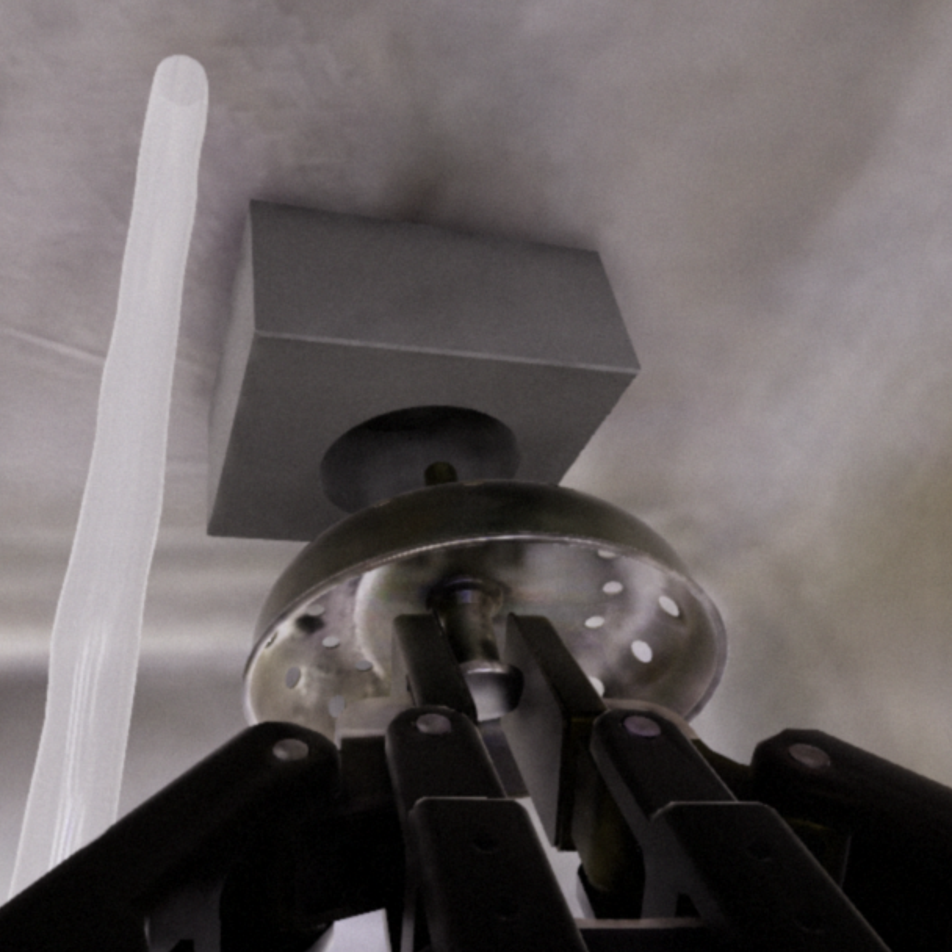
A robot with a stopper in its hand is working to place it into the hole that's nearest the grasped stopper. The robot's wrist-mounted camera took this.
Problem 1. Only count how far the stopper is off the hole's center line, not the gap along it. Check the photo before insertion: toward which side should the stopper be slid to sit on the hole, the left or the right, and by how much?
The left, 4.0 mm
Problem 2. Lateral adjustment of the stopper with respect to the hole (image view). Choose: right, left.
Left
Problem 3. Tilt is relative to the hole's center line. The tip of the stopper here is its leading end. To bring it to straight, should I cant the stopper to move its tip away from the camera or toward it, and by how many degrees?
Tip toward the camera, 10°
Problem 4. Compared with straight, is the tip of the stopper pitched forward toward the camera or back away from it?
The tip is pitched back away from the camera.
